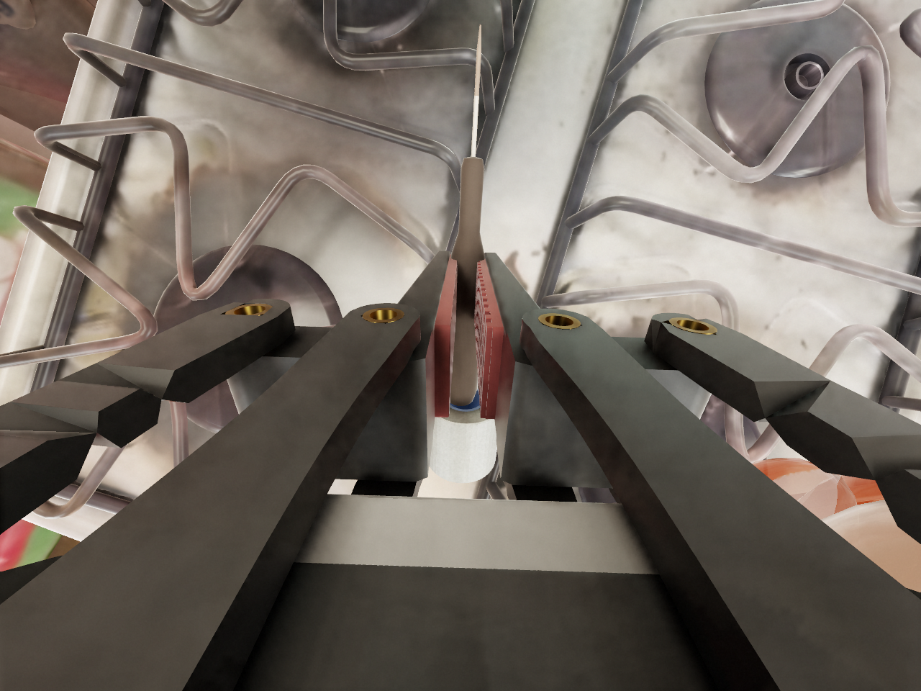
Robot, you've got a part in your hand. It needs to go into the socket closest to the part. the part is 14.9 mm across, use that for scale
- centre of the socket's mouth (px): [464, 397]
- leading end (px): [460, 399]
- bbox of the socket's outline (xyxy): [446, 386, 482, 409]
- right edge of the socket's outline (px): [482, 398]
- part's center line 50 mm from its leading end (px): [465, 294]
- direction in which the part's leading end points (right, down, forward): [-0.04, 0.87, 0.49]
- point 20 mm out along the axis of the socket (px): [466, 360]
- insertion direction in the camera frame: [-0.04, 0.88, 0.48]
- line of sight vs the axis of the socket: 52°
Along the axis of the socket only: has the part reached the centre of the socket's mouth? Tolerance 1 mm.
yes
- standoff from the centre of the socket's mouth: 0.3 mm
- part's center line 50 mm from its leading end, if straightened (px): [465, 294]
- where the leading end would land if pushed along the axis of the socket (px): [460, 399]
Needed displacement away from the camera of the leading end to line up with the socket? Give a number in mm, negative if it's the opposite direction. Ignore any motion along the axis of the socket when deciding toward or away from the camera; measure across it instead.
1.8
